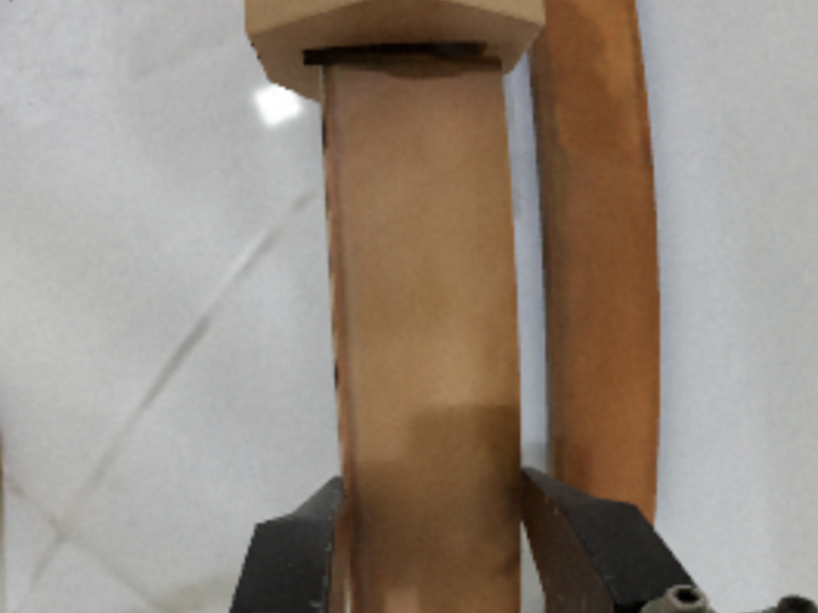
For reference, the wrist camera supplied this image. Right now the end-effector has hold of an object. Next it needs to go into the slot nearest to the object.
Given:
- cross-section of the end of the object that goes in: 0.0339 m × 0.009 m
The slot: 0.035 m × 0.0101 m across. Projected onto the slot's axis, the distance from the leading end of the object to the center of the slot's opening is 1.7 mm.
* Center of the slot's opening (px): [394, 51]
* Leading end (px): [409, 58]
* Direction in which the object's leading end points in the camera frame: [-0.05, -0.98, -0.21]
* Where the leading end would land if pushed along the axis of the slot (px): [409, 51]
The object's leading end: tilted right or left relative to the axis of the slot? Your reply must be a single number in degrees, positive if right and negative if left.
0
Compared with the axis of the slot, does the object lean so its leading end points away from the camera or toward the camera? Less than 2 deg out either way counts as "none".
Away
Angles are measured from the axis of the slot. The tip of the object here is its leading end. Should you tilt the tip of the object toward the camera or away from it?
toward
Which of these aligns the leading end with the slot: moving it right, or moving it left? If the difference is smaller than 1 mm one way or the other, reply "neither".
Left
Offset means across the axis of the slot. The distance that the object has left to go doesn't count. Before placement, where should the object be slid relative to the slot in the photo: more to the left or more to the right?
It should be slid more to the left.
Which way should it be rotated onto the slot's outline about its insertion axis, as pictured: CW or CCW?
CCW
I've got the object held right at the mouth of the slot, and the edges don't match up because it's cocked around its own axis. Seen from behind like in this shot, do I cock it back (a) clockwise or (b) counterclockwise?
b
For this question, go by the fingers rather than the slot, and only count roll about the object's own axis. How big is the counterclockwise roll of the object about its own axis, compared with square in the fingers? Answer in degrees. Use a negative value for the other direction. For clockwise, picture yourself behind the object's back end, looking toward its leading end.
-9
